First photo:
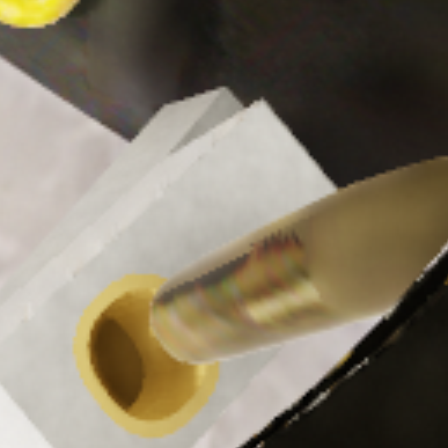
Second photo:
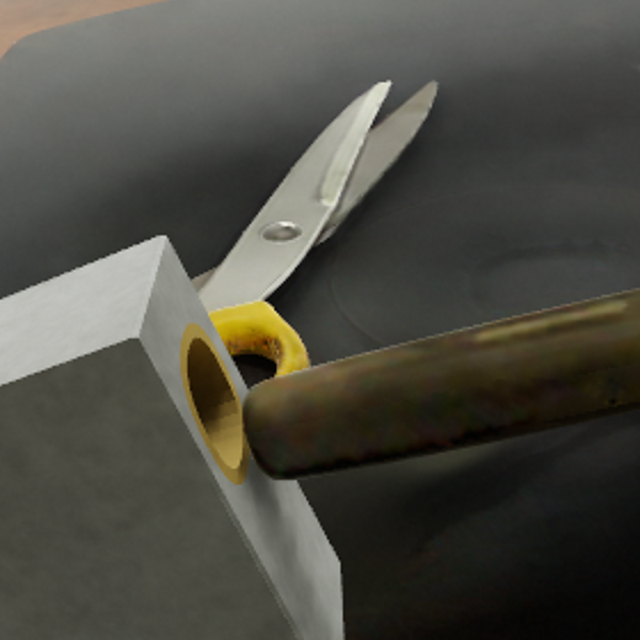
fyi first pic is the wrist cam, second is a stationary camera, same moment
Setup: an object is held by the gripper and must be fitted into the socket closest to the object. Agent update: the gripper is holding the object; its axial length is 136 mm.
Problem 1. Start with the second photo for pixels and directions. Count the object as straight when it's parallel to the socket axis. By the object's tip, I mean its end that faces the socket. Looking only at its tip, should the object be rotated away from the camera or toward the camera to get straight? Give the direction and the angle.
Away from the camera, 1.7°
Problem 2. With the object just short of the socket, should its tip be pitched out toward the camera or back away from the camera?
Back away from the camera
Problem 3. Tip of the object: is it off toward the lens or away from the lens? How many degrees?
Toward the lens, 1.7°
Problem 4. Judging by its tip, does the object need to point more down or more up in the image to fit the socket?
down
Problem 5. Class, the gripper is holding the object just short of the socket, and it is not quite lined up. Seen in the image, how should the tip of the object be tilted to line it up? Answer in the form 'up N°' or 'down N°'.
down 4.2°
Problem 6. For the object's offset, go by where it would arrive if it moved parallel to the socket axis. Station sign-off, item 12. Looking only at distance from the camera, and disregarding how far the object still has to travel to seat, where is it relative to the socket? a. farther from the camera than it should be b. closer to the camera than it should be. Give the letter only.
a
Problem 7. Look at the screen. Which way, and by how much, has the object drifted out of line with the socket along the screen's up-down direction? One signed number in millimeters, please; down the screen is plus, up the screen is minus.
+5.1 mm
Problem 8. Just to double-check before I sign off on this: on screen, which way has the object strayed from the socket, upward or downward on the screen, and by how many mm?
Downward, 5.1 mm
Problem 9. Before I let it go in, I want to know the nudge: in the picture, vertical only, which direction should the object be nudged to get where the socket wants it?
Up
